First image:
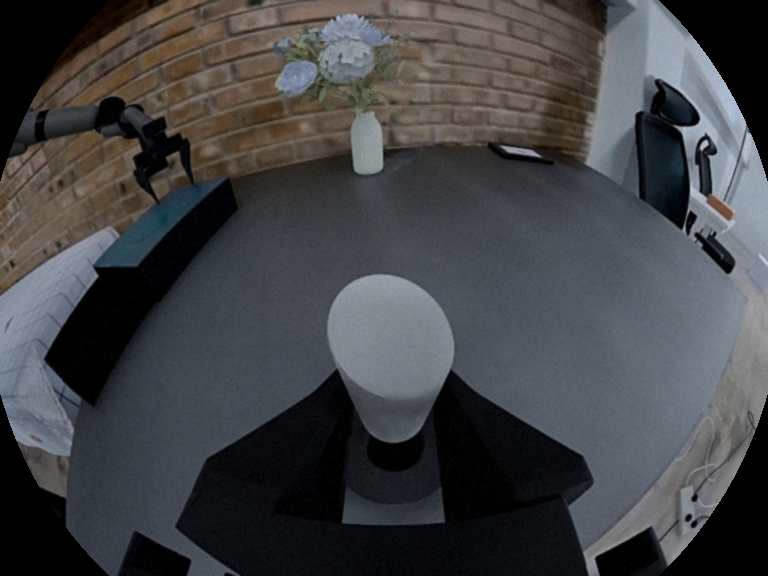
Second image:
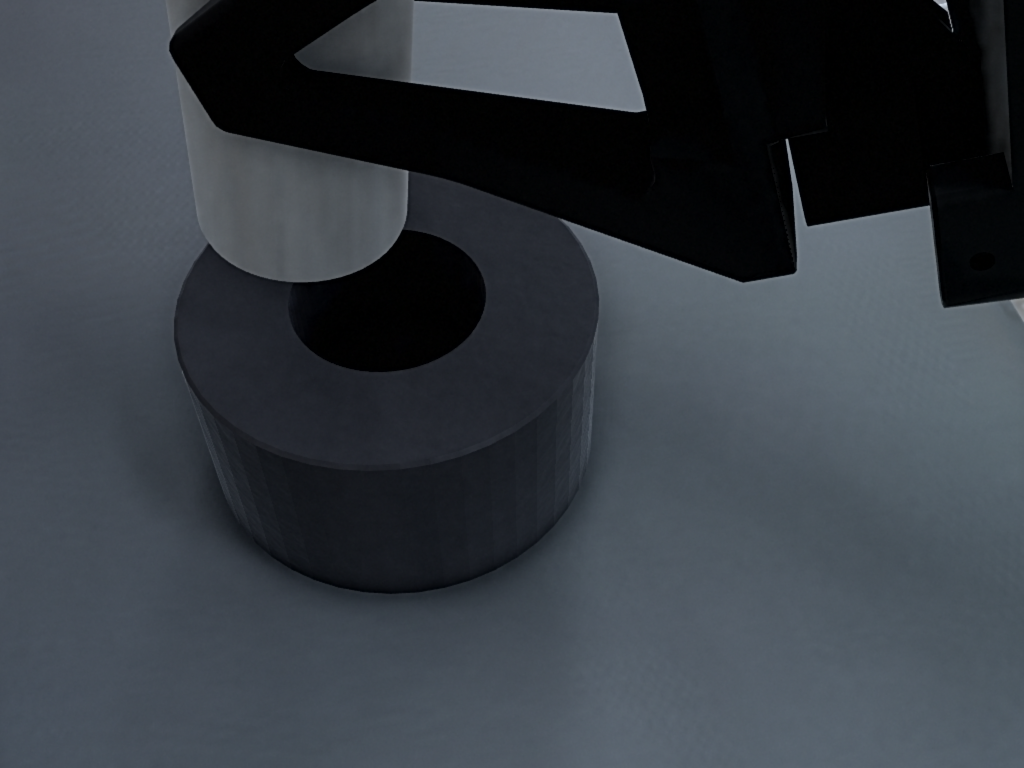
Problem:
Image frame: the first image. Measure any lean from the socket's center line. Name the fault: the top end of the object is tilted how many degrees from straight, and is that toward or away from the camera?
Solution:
6 degrees toward the camera
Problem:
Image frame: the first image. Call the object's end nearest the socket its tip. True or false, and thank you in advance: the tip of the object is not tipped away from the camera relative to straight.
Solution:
False
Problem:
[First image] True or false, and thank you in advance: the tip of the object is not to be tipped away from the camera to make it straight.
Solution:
True
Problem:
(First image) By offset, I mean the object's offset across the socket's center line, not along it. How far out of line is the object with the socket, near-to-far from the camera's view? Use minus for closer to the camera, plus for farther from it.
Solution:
+12 mm
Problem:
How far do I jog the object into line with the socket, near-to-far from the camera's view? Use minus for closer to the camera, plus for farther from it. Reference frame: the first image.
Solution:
-12 mm
